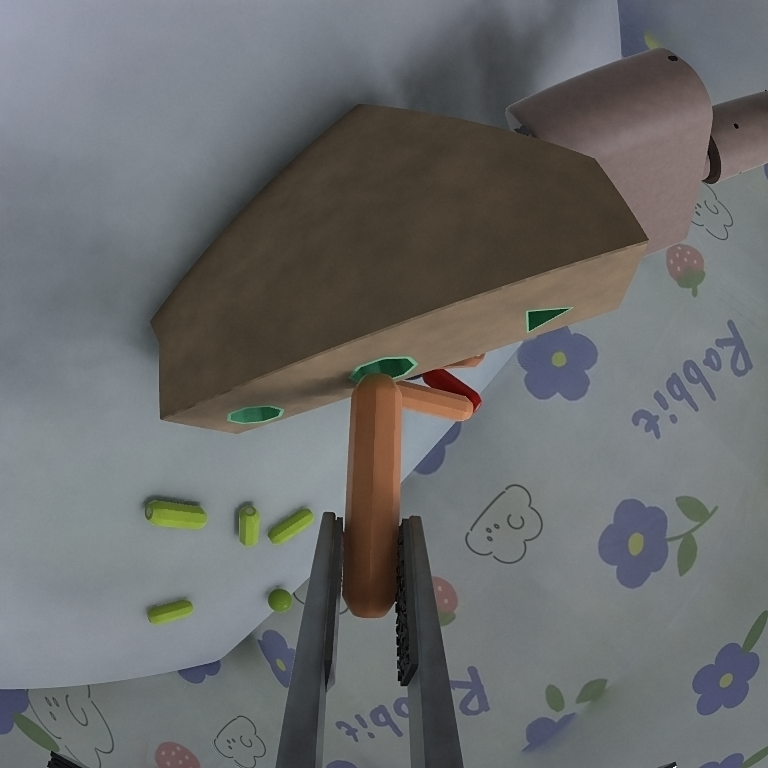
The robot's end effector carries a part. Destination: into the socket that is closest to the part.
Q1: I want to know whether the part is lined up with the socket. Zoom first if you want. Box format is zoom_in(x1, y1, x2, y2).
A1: zoom_in(240, 330, 470, 560)
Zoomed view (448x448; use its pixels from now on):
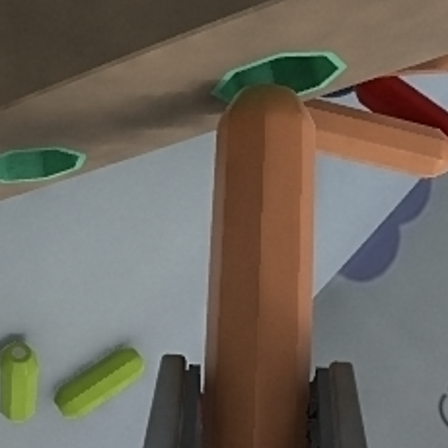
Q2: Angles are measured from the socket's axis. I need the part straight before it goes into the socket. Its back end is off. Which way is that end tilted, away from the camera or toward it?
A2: Toward the camera.
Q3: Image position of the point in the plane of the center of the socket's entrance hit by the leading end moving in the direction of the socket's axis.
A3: (265, 85)
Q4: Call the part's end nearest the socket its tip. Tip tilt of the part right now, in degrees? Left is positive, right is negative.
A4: -14°
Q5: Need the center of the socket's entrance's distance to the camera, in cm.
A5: 14.0 cm
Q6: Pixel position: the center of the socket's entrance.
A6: (279, 79)
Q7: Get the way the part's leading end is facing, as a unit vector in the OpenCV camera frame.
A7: [0.03, -0.94, 0.35]
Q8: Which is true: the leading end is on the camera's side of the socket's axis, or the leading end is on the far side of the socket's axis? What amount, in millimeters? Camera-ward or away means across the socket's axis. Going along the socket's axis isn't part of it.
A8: far side, 1.6 mm
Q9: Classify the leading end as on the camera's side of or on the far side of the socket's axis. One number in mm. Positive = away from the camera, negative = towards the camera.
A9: +1.6
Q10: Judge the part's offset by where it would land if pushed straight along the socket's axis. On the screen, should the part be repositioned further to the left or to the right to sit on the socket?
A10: It should be repositioned further to the right.
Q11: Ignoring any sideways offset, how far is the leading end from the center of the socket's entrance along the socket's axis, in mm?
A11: 1.6 mm
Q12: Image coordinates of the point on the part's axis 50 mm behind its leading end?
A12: (257, 363)
